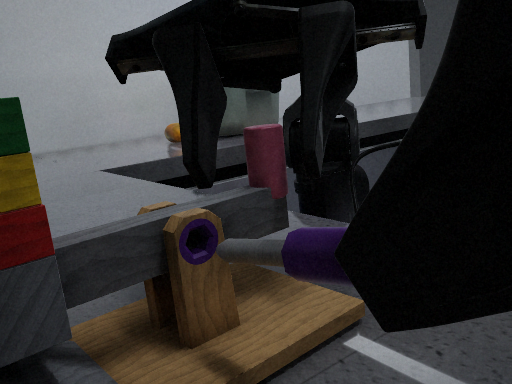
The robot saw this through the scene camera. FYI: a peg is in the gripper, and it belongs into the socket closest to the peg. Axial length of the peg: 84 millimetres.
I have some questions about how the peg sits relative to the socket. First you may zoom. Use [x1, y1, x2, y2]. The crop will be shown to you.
[170, 170, 300, 300]
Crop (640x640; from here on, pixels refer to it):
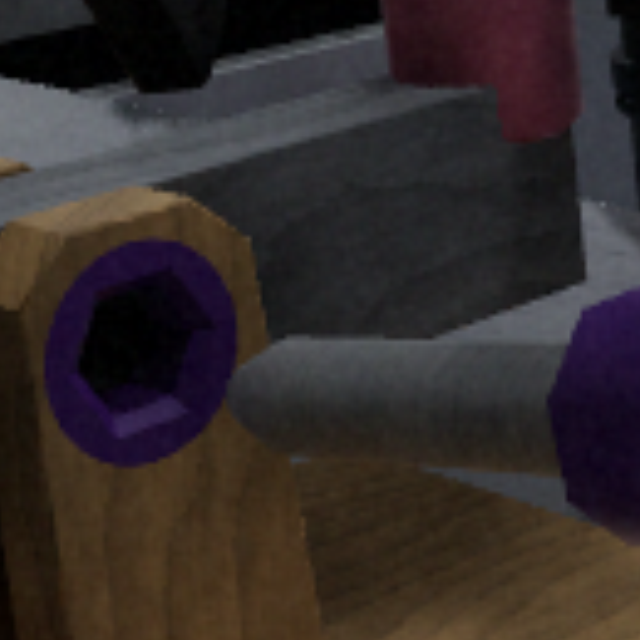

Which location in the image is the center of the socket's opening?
(142,352)

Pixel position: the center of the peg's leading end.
(247,394)

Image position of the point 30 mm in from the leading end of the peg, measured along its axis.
(555,409)

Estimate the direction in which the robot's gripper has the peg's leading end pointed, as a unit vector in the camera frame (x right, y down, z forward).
[-0.67, 0.06, 0.74]

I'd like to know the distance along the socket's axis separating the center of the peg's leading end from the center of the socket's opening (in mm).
13.4 mm

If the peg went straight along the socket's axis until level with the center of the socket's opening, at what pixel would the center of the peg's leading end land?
(141,360)

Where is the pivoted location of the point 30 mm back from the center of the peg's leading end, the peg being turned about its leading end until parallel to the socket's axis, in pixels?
(543,490)

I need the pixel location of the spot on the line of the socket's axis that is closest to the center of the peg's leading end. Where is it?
(249,386)

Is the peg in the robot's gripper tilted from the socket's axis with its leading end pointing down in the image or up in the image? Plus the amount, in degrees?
down, 9°

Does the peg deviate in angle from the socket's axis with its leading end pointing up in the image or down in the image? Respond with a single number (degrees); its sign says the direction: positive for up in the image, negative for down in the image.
-9

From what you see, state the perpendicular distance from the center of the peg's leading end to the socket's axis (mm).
0.6 mm
